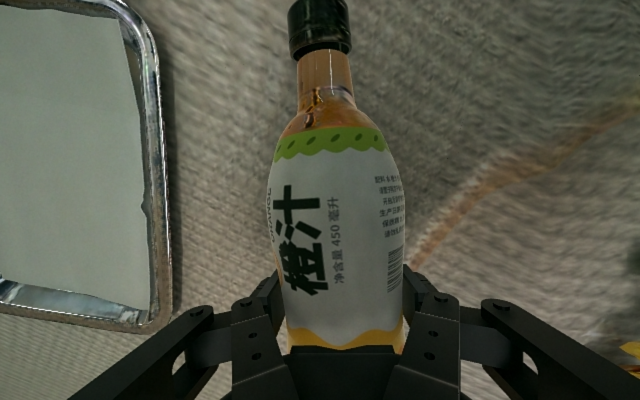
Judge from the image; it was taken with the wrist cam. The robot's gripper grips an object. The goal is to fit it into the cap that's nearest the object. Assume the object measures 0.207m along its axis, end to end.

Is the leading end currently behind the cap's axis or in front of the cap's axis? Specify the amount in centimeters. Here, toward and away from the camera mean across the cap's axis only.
0.2 cm in front

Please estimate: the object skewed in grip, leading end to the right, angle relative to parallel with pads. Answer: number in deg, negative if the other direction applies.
-1

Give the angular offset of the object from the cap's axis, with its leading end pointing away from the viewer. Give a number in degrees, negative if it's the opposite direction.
12

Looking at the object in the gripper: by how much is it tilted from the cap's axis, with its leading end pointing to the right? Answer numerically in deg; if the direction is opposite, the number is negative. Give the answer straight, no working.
0
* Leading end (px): x=322, y=64
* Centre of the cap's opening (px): x=321, y=53
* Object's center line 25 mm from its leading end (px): x=327, y=115
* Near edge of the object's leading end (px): x=321, y=49
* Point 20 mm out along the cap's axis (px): x=324, y=96
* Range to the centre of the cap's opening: 13.6 cm
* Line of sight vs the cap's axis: 72 degrees
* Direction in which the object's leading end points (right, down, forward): [-0.09, -0.99, -0.06]
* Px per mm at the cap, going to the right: 2.0
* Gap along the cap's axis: 0.6 cm
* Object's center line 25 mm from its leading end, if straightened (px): x=327, y=117
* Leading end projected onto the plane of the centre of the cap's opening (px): x=321, y=52
